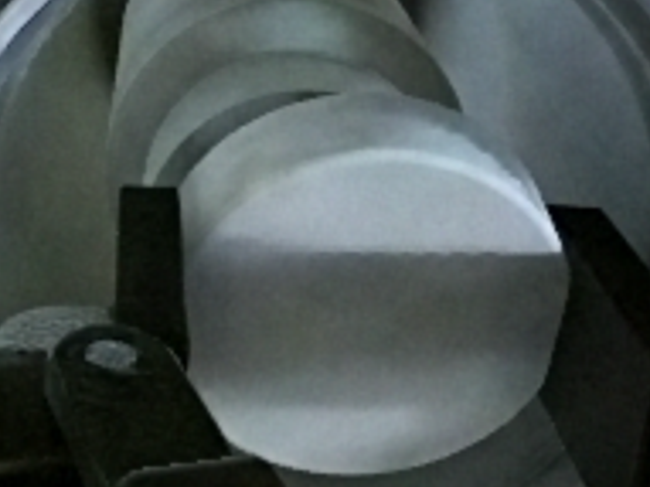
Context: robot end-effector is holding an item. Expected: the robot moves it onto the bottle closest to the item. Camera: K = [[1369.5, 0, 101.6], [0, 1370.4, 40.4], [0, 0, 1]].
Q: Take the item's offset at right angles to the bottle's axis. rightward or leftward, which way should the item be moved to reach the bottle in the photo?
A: leftward
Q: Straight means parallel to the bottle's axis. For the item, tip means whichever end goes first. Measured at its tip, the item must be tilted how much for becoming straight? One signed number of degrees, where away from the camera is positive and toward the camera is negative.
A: +12°
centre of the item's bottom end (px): (349, 258)
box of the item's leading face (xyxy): [156, 90, 545, 405]
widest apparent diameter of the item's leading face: 391 px
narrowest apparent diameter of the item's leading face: 311 px
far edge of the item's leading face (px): (385, 401)
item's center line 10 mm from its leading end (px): (362, 310)
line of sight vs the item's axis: 38°
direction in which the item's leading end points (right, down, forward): [0.01, -0.46, 0.89]
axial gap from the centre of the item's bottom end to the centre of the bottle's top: 6.0 mm
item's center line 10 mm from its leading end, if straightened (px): (360, 295)
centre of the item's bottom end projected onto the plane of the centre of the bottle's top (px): (343, 237)
